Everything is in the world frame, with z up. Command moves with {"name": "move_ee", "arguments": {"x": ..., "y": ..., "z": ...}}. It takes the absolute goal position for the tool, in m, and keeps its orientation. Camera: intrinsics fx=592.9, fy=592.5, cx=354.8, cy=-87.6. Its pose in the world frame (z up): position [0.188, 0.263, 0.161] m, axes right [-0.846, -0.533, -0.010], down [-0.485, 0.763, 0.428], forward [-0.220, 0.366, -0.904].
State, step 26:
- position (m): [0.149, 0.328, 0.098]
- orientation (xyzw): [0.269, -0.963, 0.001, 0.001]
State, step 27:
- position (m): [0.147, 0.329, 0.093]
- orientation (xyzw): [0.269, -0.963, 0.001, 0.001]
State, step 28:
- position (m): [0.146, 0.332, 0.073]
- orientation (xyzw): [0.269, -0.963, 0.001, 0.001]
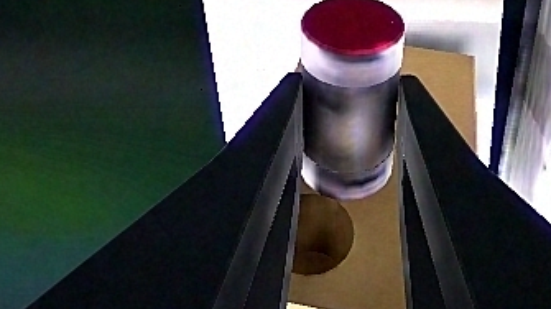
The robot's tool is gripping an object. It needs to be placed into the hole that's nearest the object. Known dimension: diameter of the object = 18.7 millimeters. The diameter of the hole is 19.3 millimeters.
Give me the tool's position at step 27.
[0.147, 0.329, 0.093]
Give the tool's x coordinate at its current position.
0.146
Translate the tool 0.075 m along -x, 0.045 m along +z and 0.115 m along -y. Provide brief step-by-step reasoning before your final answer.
Now at [0.146, 0.332, 0.073]
Move by [-0.075, -0.115, 0.045]
x: 0.146 - 0.075 = 0.071
y: 0.332 - 0.115 = 0.217
z: 0.073 + 0.045 = 0.118
Answer: {"name": "move_ee", "arguments": {"x": 0.071, "y": 0.217, "z": 0.118}}
